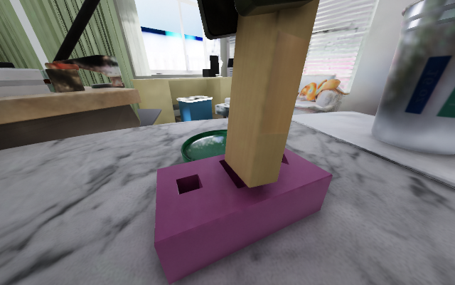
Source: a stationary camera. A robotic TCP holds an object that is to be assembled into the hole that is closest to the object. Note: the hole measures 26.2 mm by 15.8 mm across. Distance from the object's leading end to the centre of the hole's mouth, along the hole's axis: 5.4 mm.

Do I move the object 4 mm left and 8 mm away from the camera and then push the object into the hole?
Not yet. Tilt the object's upper end 5° left and 7° toward the camera, pivoting on its leading end. Then make that move, and guide it straight in.
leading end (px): (247, 170)
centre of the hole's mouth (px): (240, 169)
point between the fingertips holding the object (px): (250, 23)
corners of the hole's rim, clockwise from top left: (218, 160), (241, 155), (266, 179), (237, 188)
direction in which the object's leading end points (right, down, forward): [-0.09, 0.94, 0.33]
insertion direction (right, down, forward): [0.02, 0.91, 0.42]
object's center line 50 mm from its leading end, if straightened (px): (254, 49)
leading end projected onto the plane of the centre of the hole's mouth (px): (247, 179)
